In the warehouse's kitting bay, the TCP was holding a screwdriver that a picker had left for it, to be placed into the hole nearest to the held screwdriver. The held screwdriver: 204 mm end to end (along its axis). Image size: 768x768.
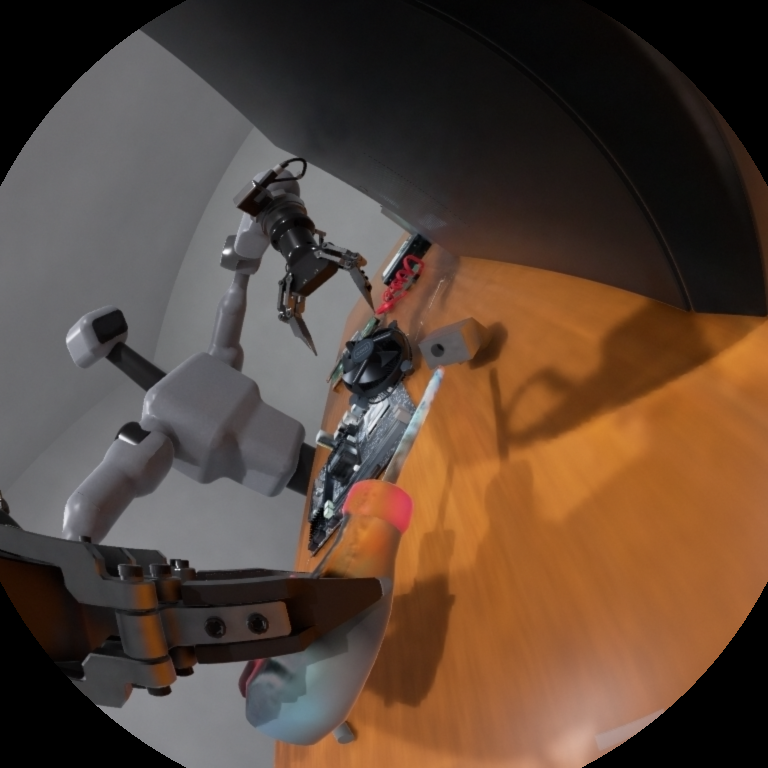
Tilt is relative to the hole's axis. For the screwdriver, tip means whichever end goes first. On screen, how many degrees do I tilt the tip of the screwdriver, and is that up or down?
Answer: 8.5°, down
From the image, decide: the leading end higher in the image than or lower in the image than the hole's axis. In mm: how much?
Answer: lower, 3.5 mm
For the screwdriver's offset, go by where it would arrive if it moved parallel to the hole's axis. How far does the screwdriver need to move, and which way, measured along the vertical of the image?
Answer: 3.5 mm toward the top
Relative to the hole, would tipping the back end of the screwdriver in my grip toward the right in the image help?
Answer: No
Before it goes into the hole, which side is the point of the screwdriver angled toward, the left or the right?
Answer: It's angled toward the left.
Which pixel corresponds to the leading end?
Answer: [440, 368]
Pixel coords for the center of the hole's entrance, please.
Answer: [437, 350]
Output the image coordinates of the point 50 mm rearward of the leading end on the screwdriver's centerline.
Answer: [423, 422]
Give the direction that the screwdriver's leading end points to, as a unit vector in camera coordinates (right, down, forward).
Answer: [0.32, -0.60, 0.73]
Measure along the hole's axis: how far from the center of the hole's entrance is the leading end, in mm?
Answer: 18.6 mm
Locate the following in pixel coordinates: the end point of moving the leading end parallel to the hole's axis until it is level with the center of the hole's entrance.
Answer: [449, 357]
